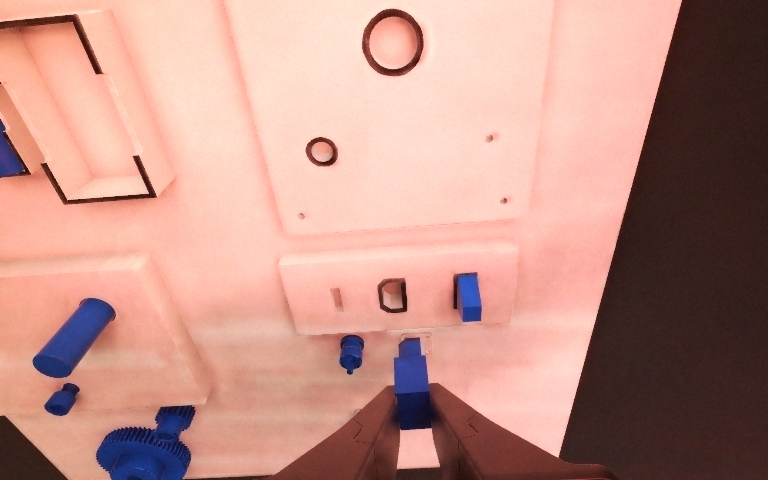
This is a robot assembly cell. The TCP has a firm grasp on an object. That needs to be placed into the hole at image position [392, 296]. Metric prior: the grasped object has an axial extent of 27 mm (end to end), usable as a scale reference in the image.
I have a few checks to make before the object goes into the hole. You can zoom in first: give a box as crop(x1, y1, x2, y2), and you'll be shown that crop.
crop(270, 210, 520, 460)
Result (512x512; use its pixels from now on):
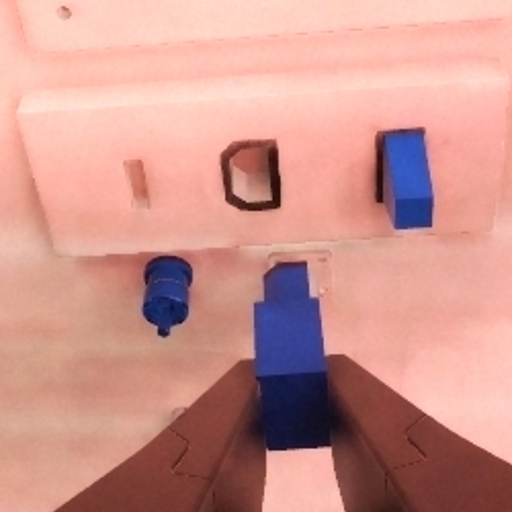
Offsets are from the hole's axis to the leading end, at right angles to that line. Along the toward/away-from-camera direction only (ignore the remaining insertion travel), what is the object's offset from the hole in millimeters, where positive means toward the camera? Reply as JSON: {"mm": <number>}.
{"mm": 9.0}
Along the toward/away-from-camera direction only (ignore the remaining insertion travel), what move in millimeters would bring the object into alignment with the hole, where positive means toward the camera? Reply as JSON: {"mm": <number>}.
{"mm": -9.0}
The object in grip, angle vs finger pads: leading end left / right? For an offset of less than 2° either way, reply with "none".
none
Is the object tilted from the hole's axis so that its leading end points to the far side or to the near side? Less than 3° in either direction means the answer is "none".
none
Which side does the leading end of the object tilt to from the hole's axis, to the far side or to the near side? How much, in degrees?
1° to the far side
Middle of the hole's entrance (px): (250, 176)
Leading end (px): (287, 293)
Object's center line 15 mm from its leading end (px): (291, 355)
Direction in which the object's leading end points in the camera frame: [0.00, -0.54, 0.84]
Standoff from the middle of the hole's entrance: 45.6 mm
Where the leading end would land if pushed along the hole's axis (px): (277, 147)
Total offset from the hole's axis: 11.4 mm
